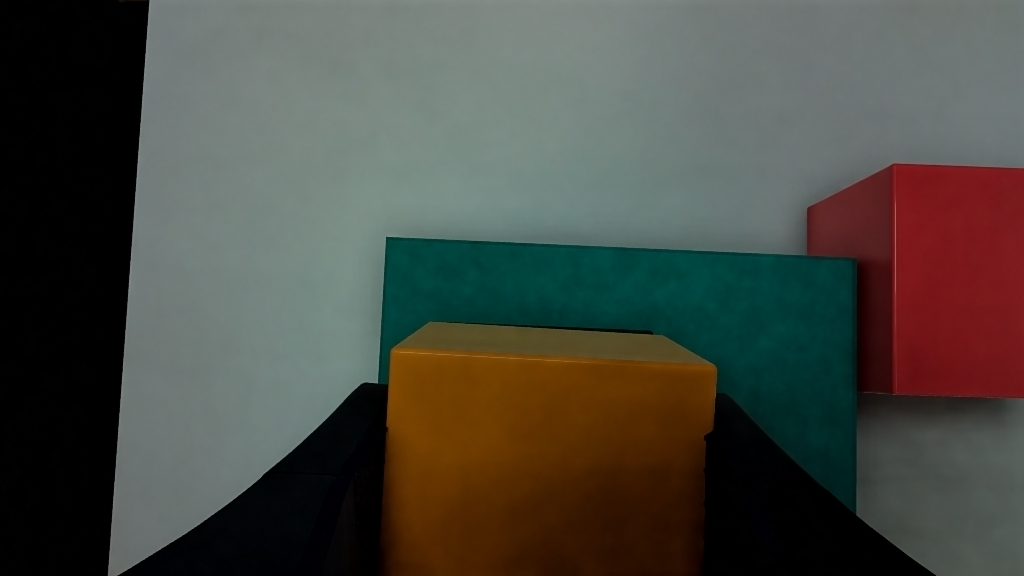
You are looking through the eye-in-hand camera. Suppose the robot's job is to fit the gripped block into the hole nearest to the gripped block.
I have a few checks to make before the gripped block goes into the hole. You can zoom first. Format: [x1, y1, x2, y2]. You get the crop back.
[320, 126, 770, 576]
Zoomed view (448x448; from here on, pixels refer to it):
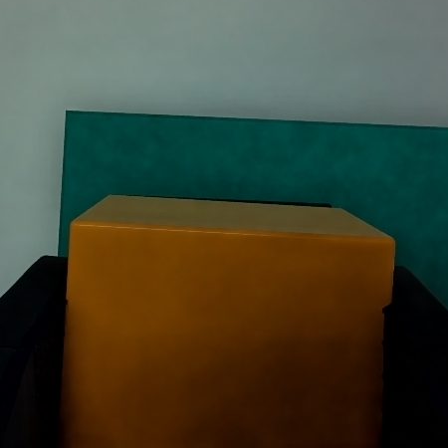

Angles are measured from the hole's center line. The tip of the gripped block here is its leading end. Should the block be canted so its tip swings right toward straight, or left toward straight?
Left

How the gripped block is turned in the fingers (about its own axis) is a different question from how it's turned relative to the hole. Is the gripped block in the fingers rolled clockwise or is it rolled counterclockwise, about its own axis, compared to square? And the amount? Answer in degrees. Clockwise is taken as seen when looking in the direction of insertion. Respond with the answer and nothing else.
Clockwise, 1°

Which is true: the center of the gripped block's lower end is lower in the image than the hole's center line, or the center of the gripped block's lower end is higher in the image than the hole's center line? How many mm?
0 mm

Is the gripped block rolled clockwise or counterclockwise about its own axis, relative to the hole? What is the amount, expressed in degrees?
Clockwise, 1°

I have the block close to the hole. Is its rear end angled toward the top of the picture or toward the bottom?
Bottom

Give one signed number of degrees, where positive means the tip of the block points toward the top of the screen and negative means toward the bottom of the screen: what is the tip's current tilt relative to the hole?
7
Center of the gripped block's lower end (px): [219, 317]
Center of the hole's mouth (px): [217, 311]
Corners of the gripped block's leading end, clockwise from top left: [107, 194], [345, 208], [330, 441], [95, 425]
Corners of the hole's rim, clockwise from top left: [109, 194], [332, 203], [327, 430], [98, 422]
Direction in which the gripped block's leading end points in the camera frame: [0.02, -0.04, 1.00]

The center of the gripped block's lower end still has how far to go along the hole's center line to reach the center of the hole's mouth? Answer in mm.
Can't tell exactly when looking along the axis: probably 0 to 13 mm. A look from the side would settle it.
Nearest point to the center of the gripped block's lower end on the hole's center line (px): [220, 315]
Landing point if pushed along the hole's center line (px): [216, 313]
